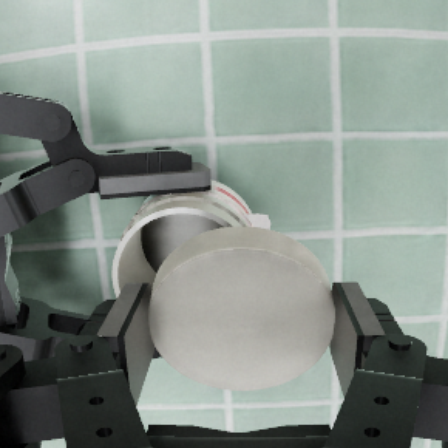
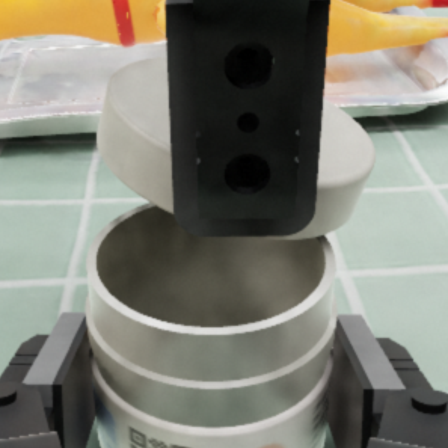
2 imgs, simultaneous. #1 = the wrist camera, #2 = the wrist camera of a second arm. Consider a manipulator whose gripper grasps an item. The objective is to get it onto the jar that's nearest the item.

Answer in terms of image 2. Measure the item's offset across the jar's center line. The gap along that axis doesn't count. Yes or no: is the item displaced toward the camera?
No

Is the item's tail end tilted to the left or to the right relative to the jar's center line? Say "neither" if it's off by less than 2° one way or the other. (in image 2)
Right

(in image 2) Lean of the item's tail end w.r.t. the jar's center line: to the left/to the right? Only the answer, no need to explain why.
Right

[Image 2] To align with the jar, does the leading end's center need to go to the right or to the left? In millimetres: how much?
3 mm left
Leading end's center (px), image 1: (241, 302)
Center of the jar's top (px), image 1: (184, 279)
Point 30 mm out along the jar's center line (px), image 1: (172, 320)
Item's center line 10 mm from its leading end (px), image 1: (241, 325)
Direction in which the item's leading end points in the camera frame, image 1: [0.01, -0.55, 0.83]
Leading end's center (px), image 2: (226, 162)
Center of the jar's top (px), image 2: (209, 253)
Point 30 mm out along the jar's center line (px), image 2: (207, 103)
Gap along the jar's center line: 10 mm
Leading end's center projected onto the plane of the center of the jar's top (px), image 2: (226, 204)
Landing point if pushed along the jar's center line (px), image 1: (241, 290)
